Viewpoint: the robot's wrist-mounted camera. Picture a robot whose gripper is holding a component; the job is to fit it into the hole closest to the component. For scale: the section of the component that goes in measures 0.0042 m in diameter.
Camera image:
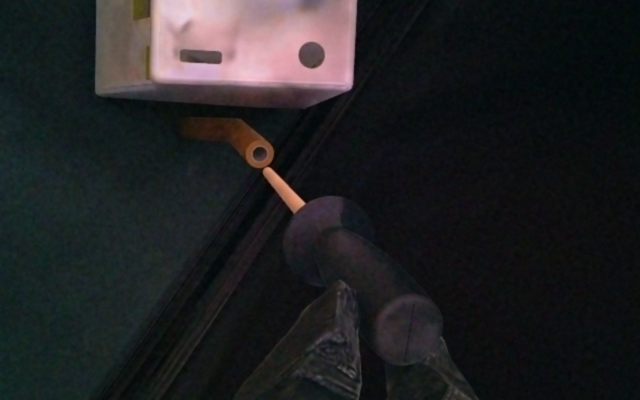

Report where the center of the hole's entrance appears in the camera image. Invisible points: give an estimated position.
[259, 154]
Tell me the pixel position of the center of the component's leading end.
[267, 171]
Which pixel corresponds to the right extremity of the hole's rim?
[267, 153]
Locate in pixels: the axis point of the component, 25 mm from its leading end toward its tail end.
[282, 188]
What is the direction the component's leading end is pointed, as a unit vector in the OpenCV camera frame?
[-0.27, -0.26, 0.93]
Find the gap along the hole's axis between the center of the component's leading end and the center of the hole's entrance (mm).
10.5
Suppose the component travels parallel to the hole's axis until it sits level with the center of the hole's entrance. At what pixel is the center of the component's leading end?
[261, 165]
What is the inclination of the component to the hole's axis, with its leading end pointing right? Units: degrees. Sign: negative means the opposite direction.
1
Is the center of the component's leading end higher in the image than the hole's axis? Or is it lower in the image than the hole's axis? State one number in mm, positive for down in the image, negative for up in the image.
4.3
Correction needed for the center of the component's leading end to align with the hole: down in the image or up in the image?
Up
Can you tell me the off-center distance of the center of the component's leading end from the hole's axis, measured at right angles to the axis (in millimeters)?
4.3
